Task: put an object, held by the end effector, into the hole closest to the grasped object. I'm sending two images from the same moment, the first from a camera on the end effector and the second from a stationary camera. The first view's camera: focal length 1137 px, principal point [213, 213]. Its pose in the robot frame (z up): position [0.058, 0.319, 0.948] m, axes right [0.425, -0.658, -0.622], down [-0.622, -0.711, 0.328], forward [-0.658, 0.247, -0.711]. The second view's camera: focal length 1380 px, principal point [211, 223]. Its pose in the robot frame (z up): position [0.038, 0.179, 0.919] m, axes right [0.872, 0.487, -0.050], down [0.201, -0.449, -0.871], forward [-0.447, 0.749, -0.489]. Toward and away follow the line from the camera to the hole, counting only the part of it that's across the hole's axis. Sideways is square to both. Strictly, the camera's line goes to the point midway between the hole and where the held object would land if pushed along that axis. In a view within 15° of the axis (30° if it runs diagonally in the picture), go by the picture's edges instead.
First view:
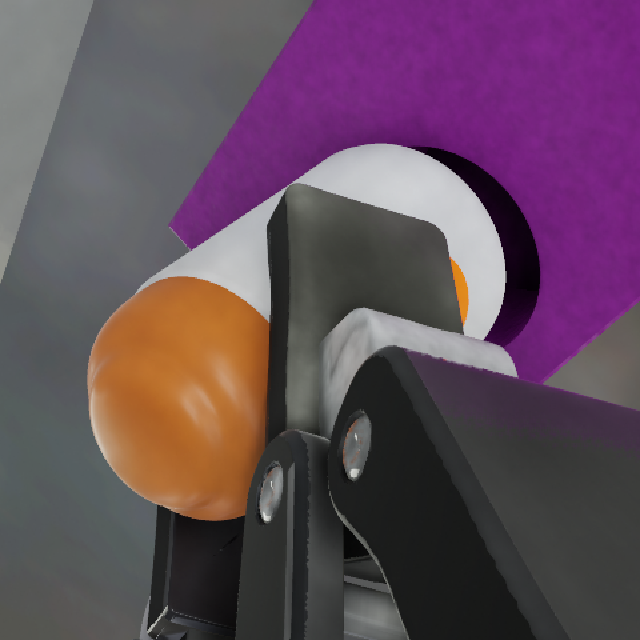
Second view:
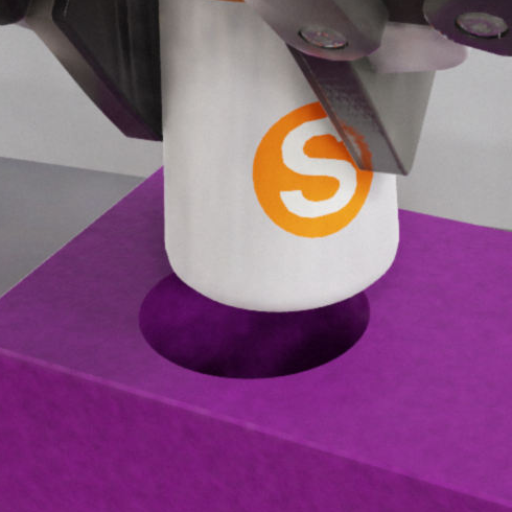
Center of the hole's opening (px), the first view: [431, 255]
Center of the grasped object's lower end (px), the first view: [403, 249]
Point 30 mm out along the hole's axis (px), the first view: [325, 332]
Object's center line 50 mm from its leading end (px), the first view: [192, 404]
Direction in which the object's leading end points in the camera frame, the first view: [0.61, -0.34, 0.71]
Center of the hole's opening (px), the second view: [253, 310]
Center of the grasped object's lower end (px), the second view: [282, 256]
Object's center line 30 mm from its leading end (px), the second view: [275, 73]
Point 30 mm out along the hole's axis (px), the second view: [246, 135]
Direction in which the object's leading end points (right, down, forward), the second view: [0.06, 0.87, 0.50]
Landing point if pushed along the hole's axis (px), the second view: [283, 308]
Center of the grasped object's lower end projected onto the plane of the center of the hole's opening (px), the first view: [433, 228]

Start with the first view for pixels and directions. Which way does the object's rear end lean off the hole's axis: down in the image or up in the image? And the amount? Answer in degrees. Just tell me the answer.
Down, 1 deg

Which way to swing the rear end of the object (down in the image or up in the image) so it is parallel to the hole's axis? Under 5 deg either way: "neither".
neither

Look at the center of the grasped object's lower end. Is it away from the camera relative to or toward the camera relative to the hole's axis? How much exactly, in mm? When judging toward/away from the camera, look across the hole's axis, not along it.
Toward, 3.4 mm

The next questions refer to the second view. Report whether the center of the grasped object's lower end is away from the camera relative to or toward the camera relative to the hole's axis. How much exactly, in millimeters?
Away, 0.4 mm
